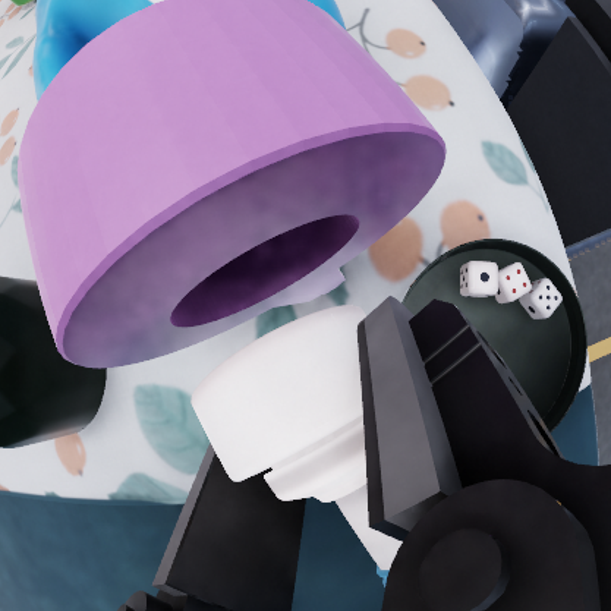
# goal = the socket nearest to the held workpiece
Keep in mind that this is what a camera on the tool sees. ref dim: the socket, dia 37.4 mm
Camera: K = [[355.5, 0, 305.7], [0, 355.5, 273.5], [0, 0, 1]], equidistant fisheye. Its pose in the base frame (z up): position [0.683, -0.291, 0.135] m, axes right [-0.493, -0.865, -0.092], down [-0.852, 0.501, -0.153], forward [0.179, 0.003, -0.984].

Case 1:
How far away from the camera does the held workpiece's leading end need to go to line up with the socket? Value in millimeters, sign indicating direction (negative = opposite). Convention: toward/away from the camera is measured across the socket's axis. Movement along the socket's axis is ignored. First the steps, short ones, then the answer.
Leading end at (280, 362), socket at (268, 276)
Gap along the axis ≈ 14.2 mm
Pushed straight in, it lands at (243, 295)
Its miss has a component of 4.6 px further from the camera
Scale that way ≈ 1.19 px/mm
Offset = 4.6 / 1.19 = 3.9 mm
Final answer: -3.9

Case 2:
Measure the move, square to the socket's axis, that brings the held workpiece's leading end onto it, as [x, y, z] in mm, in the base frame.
[0.0, -6.1, 3.0]

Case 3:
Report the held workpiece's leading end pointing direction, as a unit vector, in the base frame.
[0.97, 0.06, -0.26]

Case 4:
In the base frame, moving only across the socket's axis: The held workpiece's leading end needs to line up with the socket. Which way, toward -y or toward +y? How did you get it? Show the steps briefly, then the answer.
Move to the right ≈ 5.6 mm, along [0.00, -0.99, -0.15]
Move further from the camera ≈ -3.9 mm, along [0.00, 0.15, -0.99]
y: 5.6 × -0.99 + -3.9 × 0.15 = -6.1 mm
Final answer: -y

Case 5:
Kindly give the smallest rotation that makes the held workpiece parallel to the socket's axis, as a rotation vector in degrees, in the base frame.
[0, -15, -3]

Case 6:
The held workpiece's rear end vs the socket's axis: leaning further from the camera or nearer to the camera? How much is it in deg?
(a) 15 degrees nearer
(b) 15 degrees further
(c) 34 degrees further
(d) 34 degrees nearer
a

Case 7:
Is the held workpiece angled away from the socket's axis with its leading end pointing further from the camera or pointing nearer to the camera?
further
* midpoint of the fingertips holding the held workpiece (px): (327, 429)
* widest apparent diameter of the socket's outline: 214 px
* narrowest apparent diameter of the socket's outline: 51 px
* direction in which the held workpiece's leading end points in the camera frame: [-0.50, -0.75, 0.42]
